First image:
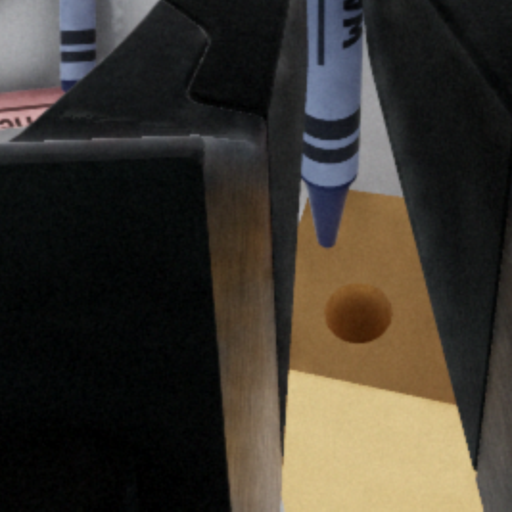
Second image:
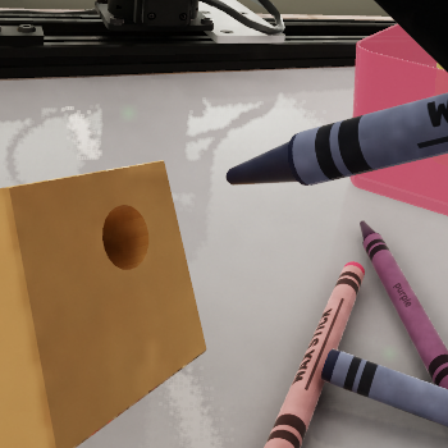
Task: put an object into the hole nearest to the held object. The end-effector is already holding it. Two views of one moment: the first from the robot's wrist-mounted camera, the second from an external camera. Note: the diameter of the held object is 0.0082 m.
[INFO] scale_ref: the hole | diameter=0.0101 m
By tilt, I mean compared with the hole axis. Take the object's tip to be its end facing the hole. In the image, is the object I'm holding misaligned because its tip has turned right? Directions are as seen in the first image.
No
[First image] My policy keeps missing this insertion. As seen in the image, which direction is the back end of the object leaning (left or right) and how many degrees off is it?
Right, 7 degrees
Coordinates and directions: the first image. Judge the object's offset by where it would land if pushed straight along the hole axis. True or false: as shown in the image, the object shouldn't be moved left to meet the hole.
True
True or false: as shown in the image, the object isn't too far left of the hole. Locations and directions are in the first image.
False
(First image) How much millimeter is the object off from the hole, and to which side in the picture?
2.9 mm to the left
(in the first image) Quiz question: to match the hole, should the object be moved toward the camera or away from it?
Away from it
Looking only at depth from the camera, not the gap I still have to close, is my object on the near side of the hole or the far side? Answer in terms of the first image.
It's on the near side.
